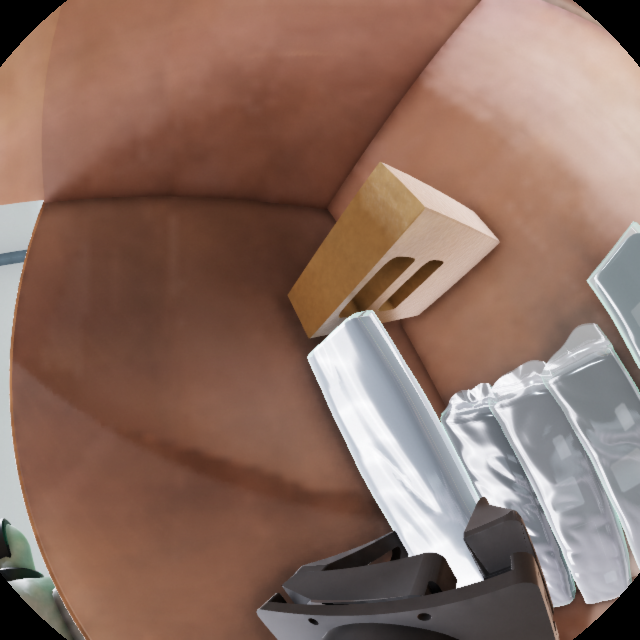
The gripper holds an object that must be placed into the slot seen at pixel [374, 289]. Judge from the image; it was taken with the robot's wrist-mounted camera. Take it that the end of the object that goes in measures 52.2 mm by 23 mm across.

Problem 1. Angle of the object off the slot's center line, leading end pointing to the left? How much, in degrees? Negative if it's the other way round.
1.3
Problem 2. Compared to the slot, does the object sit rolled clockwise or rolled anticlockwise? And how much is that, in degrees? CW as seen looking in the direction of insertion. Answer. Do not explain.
Clockwise, 5.3 degrees
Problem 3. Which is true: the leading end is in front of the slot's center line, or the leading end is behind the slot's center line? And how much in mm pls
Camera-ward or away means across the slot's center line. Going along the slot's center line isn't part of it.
Behind, 20.4 mm
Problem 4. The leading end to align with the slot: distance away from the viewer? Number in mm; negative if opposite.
-20.4
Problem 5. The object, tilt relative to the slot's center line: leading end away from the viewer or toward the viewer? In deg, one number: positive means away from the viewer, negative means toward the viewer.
-1.5
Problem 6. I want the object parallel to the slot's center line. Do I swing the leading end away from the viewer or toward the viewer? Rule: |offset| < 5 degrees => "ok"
ok
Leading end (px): (337, 335)
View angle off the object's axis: 74.5 degrees
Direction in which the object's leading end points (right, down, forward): [-0.46, -0.82, 0.34]
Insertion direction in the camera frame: [-0.43, -0.82, 0.36]
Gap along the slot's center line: 5.6 mm
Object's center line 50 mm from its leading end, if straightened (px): (376, 408)
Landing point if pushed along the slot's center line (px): (333, 327)
